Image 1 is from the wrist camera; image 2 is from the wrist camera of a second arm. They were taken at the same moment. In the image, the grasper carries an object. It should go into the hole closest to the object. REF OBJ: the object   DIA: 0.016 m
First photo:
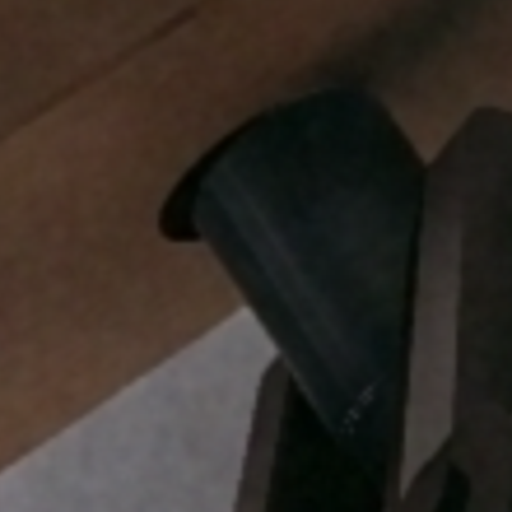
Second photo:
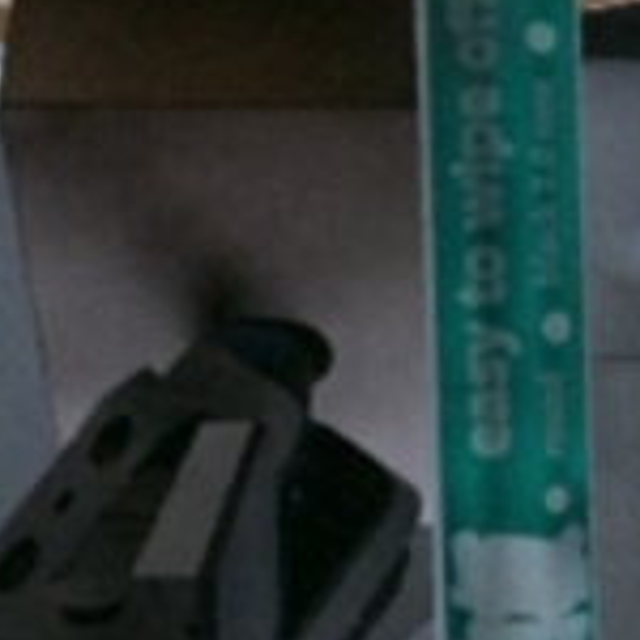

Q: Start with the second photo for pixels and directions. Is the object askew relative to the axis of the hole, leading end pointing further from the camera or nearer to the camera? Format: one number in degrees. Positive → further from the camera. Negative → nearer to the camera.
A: -1
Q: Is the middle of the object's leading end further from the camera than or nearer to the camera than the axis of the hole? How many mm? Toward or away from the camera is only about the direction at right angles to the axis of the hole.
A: 1.6 mm nearer
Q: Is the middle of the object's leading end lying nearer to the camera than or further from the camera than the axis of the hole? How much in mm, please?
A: 1.6 mm nearer
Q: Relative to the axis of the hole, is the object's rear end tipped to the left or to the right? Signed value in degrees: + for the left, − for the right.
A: 6
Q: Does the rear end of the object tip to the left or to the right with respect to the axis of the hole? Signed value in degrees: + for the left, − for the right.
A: 6
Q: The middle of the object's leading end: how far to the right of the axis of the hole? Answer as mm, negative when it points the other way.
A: -1.8
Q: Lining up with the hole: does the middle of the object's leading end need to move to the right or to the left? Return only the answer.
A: Right
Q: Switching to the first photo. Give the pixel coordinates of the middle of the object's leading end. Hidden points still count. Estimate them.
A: [287, 161]
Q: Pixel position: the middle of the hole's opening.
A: [260, 165]
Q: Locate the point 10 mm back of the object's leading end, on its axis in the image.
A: [362, 271]
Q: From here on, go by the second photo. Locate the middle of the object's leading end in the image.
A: [251, 361]
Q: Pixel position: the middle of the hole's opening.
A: [265, 358]
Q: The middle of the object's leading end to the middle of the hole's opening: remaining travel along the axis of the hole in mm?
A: 1.6 mm
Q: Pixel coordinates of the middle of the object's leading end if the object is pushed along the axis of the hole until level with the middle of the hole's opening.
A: [251, 351]
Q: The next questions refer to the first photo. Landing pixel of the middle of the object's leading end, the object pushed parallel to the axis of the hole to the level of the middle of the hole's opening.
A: [275, 144]
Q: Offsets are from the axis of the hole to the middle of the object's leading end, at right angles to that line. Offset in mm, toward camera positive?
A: 1.6 mm
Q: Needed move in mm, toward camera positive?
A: -1.6 mm
